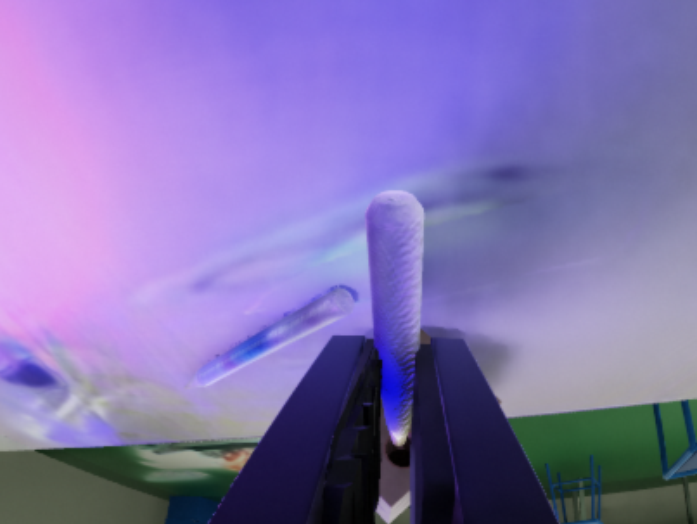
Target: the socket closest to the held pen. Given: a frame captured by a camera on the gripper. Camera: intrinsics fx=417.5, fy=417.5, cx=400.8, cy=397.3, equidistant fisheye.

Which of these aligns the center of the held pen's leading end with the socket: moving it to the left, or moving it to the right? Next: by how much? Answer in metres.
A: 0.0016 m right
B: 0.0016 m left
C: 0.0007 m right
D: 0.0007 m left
A

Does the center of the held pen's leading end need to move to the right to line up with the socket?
Yes

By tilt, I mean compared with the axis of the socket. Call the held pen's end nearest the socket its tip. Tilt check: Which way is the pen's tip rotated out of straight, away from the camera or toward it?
The tip is rotated 11° toward the camera.

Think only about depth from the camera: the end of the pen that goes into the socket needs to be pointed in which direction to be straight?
Away from the camera

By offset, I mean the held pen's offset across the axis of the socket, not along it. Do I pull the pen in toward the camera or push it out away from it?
Push it out away from the camera, 1.1 mm.

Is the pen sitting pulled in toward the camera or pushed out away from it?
Pulled in toward the camera, 1.1 mm.

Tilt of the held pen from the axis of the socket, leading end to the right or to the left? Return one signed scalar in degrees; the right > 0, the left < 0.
5

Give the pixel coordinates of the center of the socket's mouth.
[404, 449]

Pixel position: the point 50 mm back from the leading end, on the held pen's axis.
[396, 275]

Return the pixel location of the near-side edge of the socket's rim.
[401, 467]

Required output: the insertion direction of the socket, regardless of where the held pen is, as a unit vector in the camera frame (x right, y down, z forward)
[-0.05, 0.41, 0.91]

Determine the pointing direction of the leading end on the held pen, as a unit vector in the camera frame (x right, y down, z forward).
[0.00, 0.59, 0.80]

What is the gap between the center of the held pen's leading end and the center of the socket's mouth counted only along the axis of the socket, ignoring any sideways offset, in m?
0.0088 m

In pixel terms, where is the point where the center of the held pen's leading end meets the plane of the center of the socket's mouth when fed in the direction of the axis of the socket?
[397, 452]

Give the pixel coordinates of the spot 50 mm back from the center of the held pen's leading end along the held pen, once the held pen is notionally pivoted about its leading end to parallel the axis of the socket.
[414, 326]

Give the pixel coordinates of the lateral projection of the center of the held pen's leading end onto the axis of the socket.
[406, 438]
